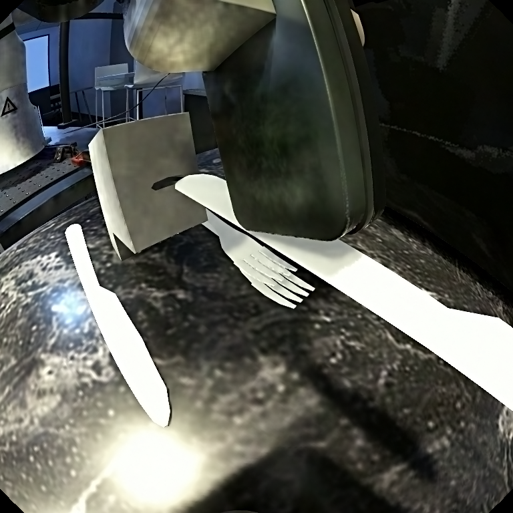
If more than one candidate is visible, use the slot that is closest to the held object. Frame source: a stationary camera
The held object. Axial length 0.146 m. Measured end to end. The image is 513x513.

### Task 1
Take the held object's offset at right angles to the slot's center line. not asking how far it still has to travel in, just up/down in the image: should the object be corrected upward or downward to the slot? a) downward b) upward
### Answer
a
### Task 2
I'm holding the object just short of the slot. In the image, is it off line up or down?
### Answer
up
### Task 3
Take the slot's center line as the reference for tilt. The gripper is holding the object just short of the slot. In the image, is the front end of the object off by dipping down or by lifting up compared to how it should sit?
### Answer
up
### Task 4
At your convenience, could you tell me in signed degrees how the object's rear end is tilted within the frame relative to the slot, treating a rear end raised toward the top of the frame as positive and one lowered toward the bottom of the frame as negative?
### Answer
-11.0°
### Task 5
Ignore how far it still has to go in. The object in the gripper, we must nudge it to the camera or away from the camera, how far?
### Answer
Away from the camera, 3.5 mm.
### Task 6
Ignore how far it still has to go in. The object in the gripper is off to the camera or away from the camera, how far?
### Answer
To the camera, 3.5 mm.
